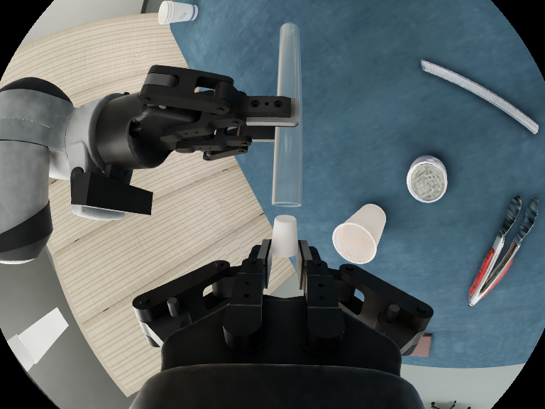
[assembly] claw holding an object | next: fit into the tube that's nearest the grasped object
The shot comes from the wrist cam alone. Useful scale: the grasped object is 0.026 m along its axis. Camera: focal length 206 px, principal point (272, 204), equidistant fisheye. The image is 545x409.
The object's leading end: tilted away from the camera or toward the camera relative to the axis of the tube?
toward

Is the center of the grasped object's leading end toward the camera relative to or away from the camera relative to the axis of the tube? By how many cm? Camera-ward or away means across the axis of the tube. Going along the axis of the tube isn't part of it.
Can't tell exactly from this view: probably between 1.3 cm toward and 1.2 cm away. A closer look or another angle would help.

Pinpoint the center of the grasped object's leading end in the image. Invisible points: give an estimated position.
(285, 218)

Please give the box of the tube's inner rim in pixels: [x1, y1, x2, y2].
[273, 203, 299, 206]

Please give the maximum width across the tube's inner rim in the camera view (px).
26

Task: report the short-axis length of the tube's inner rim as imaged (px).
3

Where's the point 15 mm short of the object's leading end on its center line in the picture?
(284, 237)

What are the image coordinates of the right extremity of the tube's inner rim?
(299, 205)

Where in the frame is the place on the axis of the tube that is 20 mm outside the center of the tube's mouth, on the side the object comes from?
(285, 233)

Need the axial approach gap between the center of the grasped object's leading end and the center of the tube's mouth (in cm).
0.9

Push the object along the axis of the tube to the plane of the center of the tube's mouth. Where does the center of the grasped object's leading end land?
(286, 205)

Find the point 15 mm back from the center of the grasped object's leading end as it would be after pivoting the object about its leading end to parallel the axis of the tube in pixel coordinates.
(284, 239)
